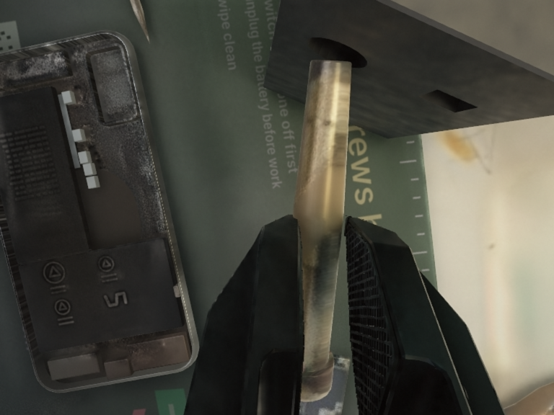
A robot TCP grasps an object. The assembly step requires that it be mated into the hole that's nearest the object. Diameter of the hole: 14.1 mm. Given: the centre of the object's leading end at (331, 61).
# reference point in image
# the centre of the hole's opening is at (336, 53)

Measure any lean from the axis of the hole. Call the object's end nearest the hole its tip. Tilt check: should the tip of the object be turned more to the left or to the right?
right
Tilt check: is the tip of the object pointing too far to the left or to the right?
left
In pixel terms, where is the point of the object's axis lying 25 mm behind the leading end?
(321, 171)
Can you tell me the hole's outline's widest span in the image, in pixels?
64
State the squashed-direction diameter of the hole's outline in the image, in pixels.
21
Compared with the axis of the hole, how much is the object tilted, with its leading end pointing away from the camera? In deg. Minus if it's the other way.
-15
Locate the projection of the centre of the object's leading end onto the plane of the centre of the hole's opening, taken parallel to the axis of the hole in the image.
(334, 52)
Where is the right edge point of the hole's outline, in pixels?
(366, 65)
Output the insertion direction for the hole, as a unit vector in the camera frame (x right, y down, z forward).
[0.37, -0.93, -0.09]
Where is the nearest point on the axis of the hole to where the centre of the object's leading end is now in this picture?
(333, 62)
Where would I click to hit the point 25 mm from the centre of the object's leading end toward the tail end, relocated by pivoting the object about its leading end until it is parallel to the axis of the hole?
(288, 166)
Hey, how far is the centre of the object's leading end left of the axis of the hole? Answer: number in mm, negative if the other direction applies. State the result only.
0.6
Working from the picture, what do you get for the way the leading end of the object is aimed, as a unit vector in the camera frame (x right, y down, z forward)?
[0.05, -0.95, -0.32]
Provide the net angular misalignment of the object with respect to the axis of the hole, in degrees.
23
